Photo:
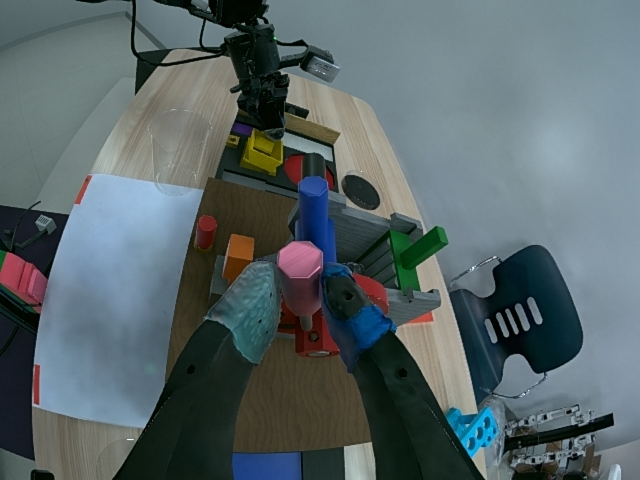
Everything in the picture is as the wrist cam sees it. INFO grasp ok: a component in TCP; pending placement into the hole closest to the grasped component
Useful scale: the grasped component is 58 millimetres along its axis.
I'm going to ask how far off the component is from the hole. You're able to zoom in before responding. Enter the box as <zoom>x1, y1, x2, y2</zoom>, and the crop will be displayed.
<zoom>250, 280, 350, 380</zoom>
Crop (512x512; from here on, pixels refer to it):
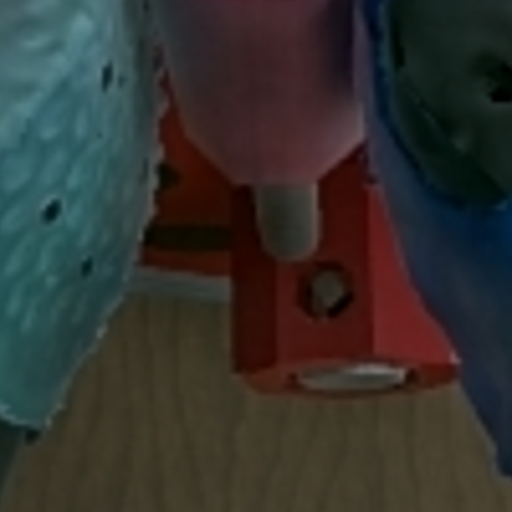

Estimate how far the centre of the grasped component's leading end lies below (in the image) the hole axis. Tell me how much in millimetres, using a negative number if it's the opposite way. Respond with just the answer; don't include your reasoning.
-2

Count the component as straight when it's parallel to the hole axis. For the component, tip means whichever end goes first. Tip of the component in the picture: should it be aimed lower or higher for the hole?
higher

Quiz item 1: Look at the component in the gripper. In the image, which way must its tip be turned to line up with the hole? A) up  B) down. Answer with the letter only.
A

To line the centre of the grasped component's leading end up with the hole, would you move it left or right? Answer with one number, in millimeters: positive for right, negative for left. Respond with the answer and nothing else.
0

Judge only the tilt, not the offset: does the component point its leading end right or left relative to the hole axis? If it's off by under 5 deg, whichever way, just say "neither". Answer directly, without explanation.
Left

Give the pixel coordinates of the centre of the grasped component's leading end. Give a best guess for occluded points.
(290, 241)

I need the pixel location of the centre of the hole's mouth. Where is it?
(324, 289)

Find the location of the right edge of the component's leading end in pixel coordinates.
(316, 241)

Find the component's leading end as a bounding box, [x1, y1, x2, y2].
[265, 217, 316, 265]

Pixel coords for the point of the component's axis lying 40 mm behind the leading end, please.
(269, 43)

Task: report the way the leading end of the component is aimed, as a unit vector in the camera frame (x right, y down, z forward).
[-0.01, 0.59, 0.81]

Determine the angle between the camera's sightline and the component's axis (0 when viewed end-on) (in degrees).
17.9 deg

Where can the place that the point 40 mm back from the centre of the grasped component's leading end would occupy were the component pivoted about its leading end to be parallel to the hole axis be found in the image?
(133, 71)

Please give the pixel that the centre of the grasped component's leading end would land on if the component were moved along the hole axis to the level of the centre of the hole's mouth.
(322, 274)

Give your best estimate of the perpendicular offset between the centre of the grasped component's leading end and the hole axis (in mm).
2 mm
